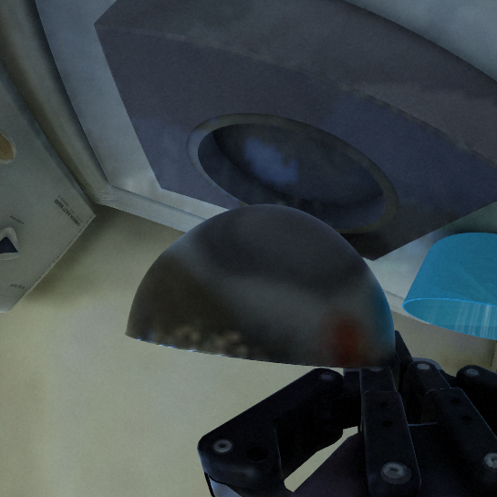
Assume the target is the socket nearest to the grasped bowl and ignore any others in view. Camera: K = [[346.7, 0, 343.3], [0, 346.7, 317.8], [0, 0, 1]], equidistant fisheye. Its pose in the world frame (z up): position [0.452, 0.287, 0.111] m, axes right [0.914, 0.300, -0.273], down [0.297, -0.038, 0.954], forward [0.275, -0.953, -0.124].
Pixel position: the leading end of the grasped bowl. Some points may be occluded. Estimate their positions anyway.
(279, 217)
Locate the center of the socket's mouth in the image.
(288, 185)
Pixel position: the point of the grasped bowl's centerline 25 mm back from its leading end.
(271, 268)
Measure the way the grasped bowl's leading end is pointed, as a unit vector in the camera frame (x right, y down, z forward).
[0.12, -0.99, 0.07]
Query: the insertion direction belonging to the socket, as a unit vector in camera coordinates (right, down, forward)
[0.27, -0.95, 0.12]
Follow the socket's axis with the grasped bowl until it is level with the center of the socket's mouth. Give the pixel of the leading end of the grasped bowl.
(282, 209)
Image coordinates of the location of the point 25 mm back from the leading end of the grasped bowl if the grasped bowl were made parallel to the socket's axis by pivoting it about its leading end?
(262, 265)
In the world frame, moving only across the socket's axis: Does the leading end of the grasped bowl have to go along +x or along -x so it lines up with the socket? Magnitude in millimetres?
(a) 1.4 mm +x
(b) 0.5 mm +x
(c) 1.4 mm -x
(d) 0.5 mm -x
c
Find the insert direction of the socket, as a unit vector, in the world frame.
[0.00, 0.00, -1.00]
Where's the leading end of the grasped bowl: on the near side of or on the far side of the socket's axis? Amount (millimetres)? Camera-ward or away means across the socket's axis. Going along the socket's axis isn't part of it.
27.3 mm to the far side
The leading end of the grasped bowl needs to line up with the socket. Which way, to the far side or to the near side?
Near side
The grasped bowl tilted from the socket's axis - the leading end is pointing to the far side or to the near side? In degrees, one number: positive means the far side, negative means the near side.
-0.8
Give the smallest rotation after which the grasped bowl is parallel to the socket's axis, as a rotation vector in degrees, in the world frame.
[-1, -9, 0]
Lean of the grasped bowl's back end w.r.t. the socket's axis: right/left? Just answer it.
Right
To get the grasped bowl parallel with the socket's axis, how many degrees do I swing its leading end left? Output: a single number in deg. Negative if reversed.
-9.3
